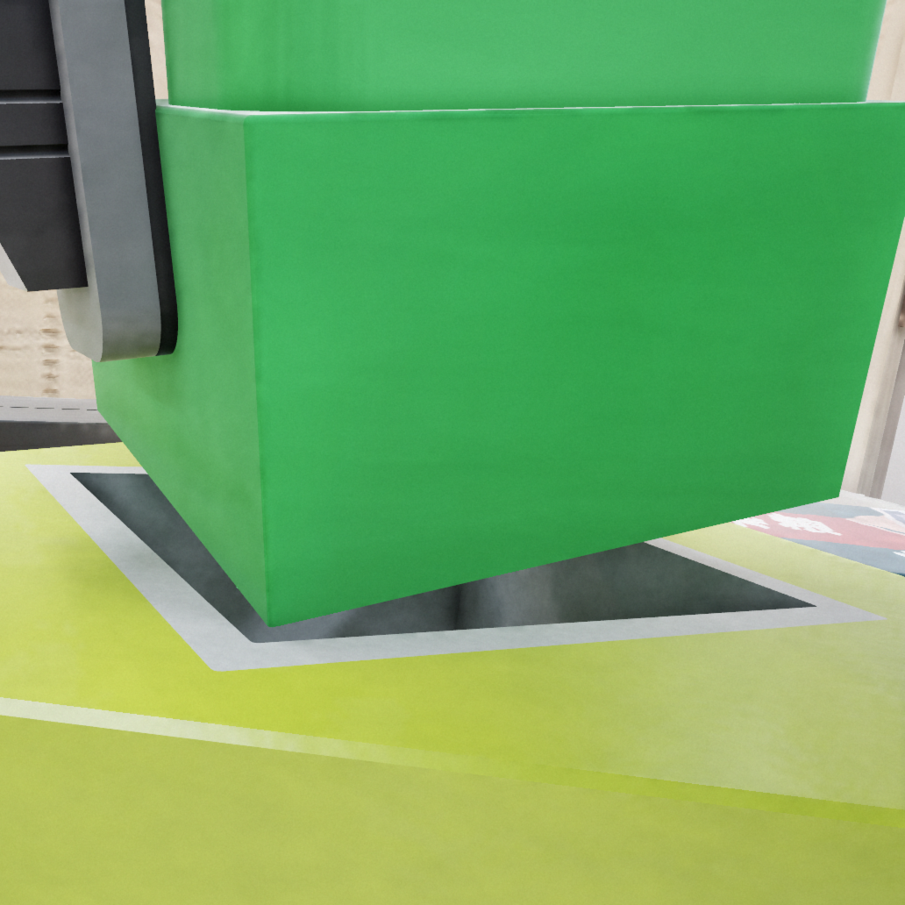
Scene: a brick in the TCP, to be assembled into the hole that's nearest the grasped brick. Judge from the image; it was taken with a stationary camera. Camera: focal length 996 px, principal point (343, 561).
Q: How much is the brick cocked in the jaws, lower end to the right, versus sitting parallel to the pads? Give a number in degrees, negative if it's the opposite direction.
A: 0
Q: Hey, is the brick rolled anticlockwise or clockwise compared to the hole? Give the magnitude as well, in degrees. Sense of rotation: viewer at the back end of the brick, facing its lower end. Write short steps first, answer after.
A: Across its lower end, its midline runs from (161, 491) to (639, 411)
Matched to the hole, that would run from (163, 494) to (635, 409)
So it's rolled about 2° clockwise
Answer: 2° clockwise
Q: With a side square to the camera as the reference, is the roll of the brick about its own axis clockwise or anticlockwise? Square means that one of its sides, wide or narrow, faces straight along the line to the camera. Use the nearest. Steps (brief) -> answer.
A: Across its lower end, its midline runs from (161, 491) to (639, 411)
Square to the camera, that would run from (160, 441) to (701, 454)
So it's rolled about 30° anticlockwise
Answer: anticlockwise
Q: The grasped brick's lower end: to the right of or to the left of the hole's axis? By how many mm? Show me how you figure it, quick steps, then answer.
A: Lower end at (424, 447), hole at (404, 532)
Gap along the axis ≈ 10.4 mm
Pushed straight in, it lands at (413, 534)
Its miss has a component of 8.9 px to the right
Scale that way ≈ 8.41 px/mm
Offset = 8.9 / 8.41 = 1.1 mm
Answer: 1.1 mm right
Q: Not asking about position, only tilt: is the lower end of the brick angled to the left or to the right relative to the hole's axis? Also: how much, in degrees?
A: 5° right
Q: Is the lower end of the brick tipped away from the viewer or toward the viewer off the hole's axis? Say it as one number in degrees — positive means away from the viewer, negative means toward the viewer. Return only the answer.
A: 12
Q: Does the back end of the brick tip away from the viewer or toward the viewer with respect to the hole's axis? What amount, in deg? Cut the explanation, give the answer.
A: 12° toward
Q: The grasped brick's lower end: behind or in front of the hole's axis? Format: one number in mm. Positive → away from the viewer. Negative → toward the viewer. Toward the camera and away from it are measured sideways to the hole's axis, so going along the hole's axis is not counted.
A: -0.2
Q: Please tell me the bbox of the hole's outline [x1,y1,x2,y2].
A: [68, 472, 820, 643]
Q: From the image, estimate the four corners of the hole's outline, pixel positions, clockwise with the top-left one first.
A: (68, 472), (476, 480), (820, 607), (252, 643)
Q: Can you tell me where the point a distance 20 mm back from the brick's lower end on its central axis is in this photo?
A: (430, 271)
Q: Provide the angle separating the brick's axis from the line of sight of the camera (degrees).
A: 70
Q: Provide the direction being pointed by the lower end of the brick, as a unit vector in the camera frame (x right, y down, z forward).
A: [0.00, 0.90, 0.44]
